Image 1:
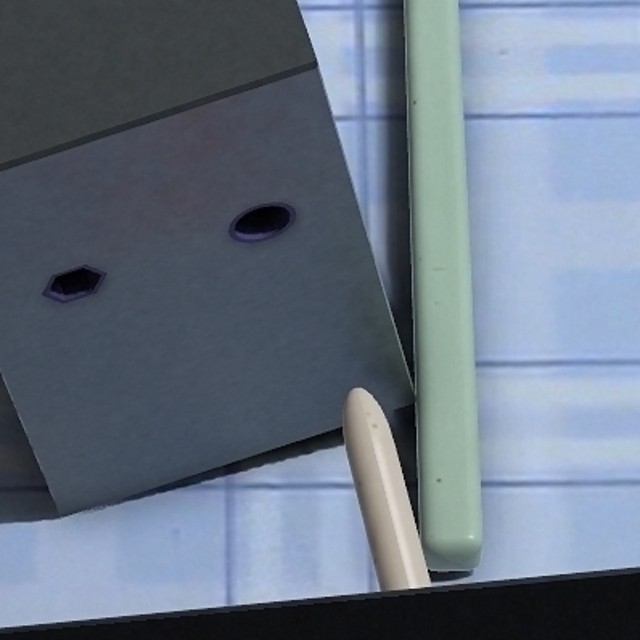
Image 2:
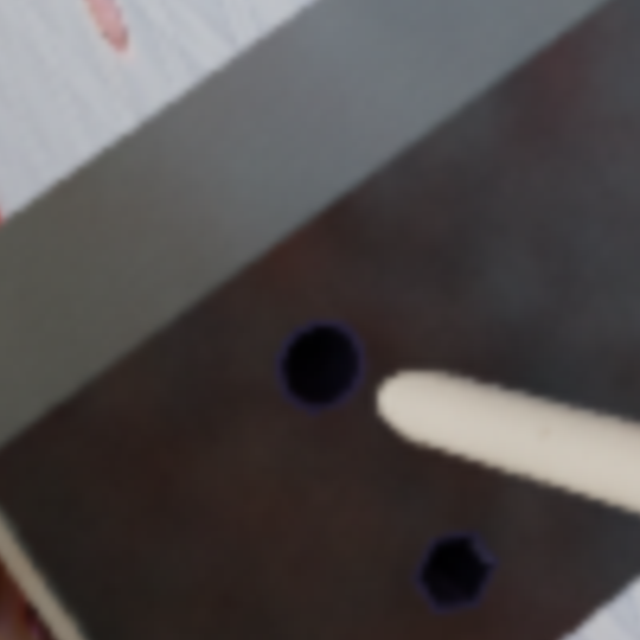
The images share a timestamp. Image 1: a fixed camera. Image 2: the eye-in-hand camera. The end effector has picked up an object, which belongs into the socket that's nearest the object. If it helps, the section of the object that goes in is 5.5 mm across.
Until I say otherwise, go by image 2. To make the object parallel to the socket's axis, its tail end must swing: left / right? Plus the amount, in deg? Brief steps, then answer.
Leading end at (386, 395)
20 mm back along its center line: (533, 437)
If it were straight, that would be at (479, 458)
The difference has a component of 56.5 px right
At about 13.47 px/mm, that's 56.5 / 13.47 = 4.2 mm
Its tail end leans asin(4.2 / 20) = 12° that way, so its leading end points left
So: 12° left
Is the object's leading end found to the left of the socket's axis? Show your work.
Leading end at (386, 395), socket at (321, 365)
Gap along the axis ≈ 23.5 mm
Pushed straight in, it lands at (292, 330)
Its miss has a component of 28.2 px left
Scale that way ≈ 11.89 px/mm
Offset = 28.2 / 11.89 = 2.4 mm
So: Yes
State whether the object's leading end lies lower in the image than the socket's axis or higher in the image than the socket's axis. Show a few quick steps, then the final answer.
Leading end at (386, 395), socket at (321, 365)
Gap along the axis ≈ 23.5 mm
Pushed straight in, it lands at (292, 330)
Its miss has a component of 38.0 px toward the top of the picture
Scale that way ≈ 12.19 px/mm
Offset = 38.0 / 12.19 = 3.1 mm
So: Higher
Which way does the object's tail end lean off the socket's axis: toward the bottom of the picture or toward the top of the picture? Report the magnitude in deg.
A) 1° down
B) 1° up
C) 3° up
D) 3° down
C
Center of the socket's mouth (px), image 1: (262, 222)
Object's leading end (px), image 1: (355, 387)
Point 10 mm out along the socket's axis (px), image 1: (287, 297)
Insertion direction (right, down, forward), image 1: [-0.25, -0.81, 0.53]
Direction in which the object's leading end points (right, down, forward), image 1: [-0.22, -0.91, 0.35]
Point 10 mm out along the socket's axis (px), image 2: (360, 393)
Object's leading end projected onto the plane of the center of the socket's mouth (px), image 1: (295, 210)
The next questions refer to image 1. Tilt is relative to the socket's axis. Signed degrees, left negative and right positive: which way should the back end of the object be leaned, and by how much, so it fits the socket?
+4°
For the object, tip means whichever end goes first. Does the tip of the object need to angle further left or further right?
Further left
